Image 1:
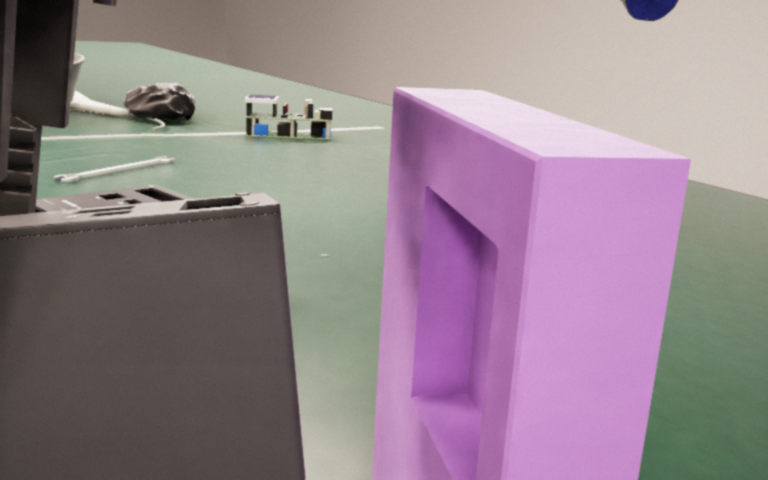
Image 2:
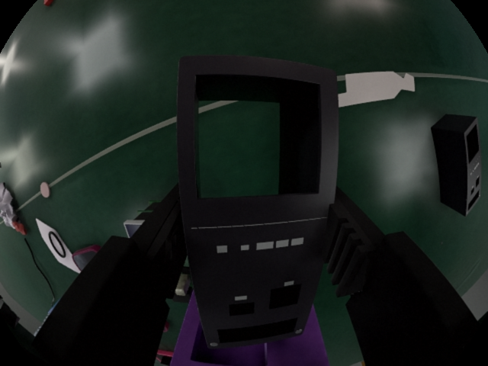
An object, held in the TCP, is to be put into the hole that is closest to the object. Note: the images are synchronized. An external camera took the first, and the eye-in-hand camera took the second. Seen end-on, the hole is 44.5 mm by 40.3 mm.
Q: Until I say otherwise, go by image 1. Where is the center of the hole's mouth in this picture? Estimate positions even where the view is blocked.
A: (446,335)
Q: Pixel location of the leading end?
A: (284,319)
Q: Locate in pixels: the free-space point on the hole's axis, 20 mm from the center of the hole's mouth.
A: (332,339)
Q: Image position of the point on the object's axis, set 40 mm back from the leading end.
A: (44,348)
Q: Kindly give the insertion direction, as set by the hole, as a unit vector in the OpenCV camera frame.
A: [0.98, -0.01, 0.21]
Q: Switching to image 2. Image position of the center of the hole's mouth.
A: (231,332)
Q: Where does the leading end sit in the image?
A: (248,308)
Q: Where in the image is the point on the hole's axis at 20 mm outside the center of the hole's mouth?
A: (229,315)
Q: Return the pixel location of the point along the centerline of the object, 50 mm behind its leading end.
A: (249,216)
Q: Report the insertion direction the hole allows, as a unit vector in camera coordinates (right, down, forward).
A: [-0.01, 0.95, 0.30]
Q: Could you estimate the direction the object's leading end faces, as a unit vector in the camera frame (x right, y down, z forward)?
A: [0.00, 0.98, 0.21]
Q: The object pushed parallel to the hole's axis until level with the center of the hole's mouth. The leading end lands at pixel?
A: (247,333)
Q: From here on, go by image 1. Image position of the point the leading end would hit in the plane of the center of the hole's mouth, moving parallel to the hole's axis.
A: (432,315)
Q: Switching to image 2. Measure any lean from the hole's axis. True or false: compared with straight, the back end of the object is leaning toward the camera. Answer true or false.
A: false
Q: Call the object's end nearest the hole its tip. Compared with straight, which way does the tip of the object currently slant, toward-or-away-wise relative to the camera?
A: Toward the camera
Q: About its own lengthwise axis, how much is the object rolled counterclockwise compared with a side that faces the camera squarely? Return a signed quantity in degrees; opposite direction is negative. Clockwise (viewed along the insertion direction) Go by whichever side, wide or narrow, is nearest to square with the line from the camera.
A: 10
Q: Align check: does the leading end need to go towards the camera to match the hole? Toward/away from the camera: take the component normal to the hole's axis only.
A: No
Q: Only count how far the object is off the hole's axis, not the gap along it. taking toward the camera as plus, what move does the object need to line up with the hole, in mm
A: -0.8 mm
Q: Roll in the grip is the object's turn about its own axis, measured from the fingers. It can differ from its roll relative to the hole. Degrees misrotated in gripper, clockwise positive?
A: -10°
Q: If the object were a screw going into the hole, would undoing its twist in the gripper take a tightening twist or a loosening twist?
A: It would take a tightening twist of 10 degrees.
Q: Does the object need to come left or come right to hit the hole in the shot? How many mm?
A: Left, 9.2 mm
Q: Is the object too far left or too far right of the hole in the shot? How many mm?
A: Right, 9.2 mm
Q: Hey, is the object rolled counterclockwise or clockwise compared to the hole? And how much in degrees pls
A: Counterclockwise, 11°
